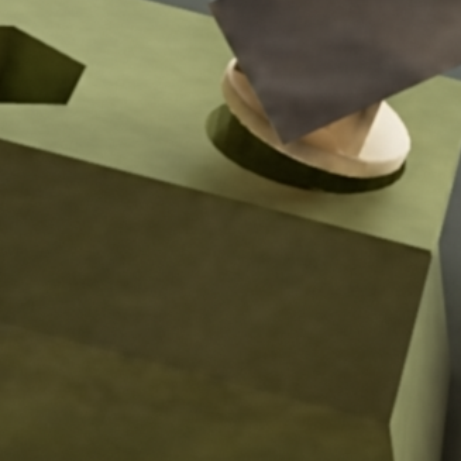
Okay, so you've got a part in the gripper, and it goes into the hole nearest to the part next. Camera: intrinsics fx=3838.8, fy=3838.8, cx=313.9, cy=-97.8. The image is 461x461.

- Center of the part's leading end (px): x=311, y=122
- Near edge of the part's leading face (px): x=301, y=163
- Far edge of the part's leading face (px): x=320, y=83
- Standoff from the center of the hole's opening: 4.8 mm
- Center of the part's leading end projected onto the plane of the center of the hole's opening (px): x=303, y=157
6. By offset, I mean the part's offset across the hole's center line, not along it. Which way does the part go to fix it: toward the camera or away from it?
Away from the camera, 3.8 mm.
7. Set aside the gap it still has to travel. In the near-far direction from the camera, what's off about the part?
It's too near the camera.
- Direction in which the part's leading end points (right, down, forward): [-0.39, 0.85, 0.35]
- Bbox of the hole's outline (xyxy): [204, 97, 405, 194]
